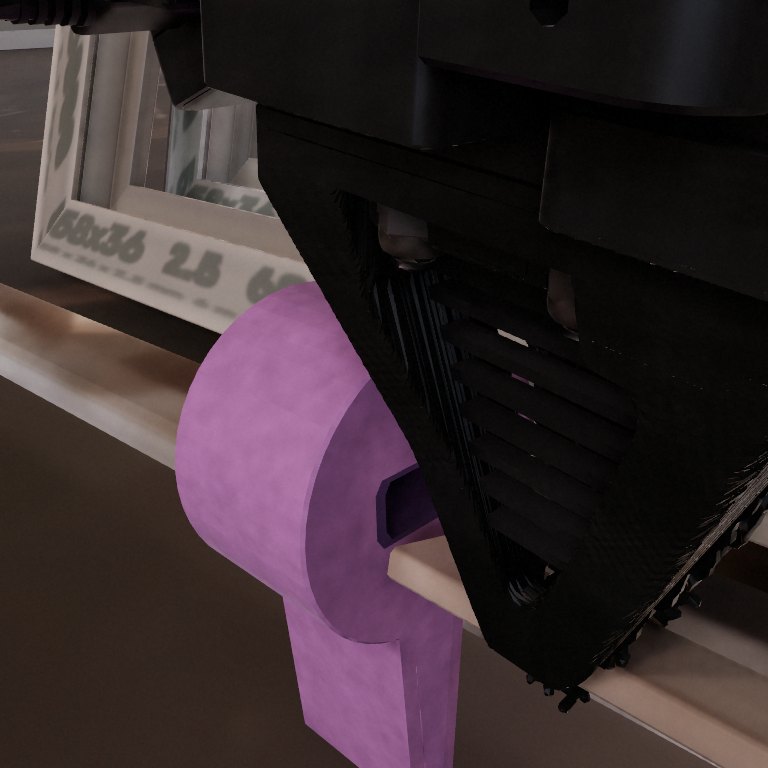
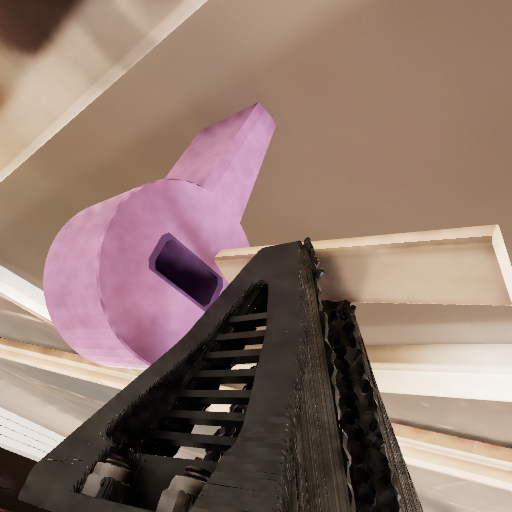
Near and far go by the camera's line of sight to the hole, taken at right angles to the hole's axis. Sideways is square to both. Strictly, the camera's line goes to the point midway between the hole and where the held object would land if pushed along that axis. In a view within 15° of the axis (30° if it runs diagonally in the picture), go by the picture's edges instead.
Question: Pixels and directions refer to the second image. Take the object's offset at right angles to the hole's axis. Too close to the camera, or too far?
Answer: Too far.
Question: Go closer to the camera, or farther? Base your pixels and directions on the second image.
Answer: Closer.
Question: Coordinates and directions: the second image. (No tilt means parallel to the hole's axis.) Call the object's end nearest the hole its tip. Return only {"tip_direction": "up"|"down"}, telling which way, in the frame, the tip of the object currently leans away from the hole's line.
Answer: {"tip_direction": "up"}
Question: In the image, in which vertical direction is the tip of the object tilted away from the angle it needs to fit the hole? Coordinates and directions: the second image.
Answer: Up
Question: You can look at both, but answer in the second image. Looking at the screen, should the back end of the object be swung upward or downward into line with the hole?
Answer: upward
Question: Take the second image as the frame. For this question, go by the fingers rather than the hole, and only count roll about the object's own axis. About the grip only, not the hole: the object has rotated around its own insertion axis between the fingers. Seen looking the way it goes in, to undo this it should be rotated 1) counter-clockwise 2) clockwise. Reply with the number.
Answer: 1
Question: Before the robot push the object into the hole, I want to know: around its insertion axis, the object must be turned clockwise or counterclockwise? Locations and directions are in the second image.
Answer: Counterclockwise
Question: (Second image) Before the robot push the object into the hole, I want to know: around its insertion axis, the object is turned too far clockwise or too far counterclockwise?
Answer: Too far clockwise
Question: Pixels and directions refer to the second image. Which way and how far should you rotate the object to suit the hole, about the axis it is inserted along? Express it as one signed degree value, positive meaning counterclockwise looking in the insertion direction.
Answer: +15°
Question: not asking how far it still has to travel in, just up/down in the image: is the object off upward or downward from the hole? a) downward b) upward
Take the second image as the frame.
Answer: a
